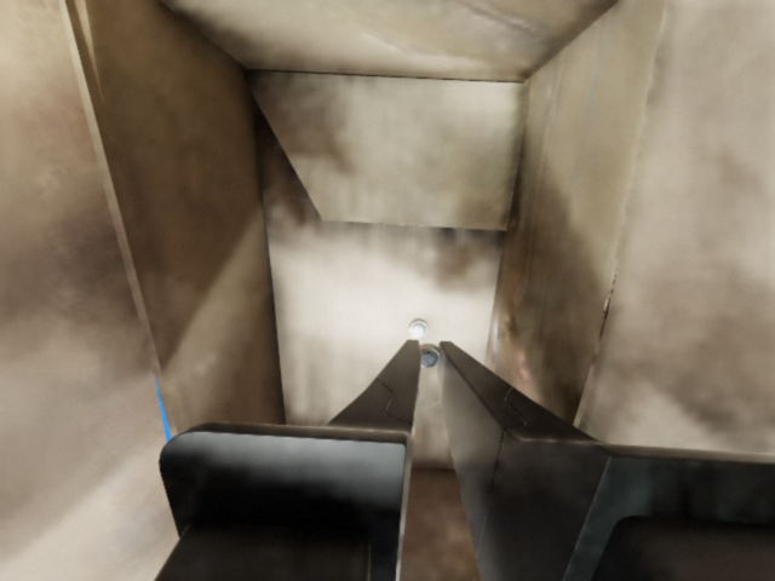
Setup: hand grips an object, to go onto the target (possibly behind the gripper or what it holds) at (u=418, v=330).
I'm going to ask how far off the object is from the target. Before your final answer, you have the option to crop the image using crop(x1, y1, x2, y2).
crop(370, 280, 500, 410)
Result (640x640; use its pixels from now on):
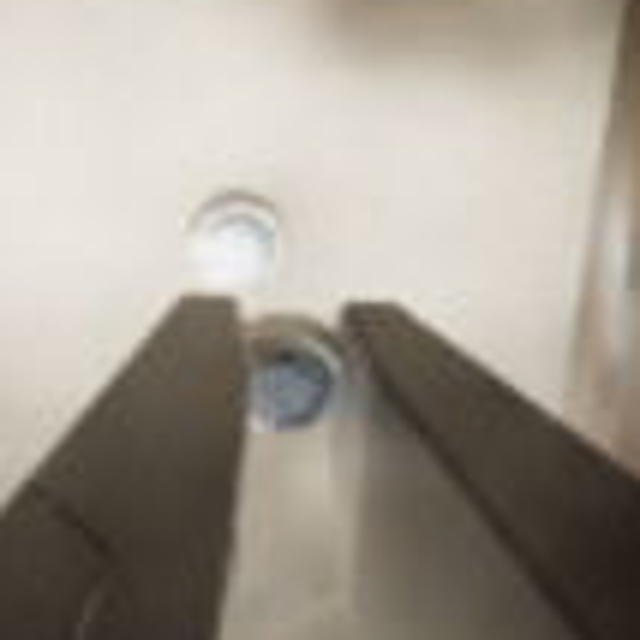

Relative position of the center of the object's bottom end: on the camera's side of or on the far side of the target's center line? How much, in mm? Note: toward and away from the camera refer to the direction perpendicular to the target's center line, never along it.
camera's side, 5.0 mm

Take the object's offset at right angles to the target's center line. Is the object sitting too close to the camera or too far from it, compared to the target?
Too close

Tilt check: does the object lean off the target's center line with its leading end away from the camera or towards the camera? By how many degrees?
Unclear from this view: probably between 33.0° towards and 0.0°. I'd look again from closer, or from another side.

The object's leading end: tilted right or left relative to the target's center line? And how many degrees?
Unclear from this view: somewhere between 25.0° left and 7.0° right. I'd look again from closer, or from another side.

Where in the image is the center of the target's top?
(238, 248)

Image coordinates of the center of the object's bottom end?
(281, 359)

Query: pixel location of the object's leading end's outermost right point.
(342, 349)

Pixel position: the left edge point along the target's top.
(192, 256)

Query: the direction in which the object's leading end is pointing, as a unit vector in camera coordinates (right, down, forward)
[0.04, -0.42, 0.91]

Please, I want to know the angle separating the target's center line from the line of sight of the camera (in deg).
27.0°

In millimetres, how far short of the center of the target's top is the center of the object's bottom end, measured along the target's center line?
28.4 mm

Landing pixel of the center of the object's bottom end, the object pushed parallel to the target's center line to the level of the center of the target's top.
(246, 196)

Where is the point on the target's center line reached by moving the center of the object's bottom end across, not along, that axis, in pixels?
(270, 421)

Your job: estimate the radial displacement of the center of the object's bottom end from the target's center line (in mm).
5.3 mm
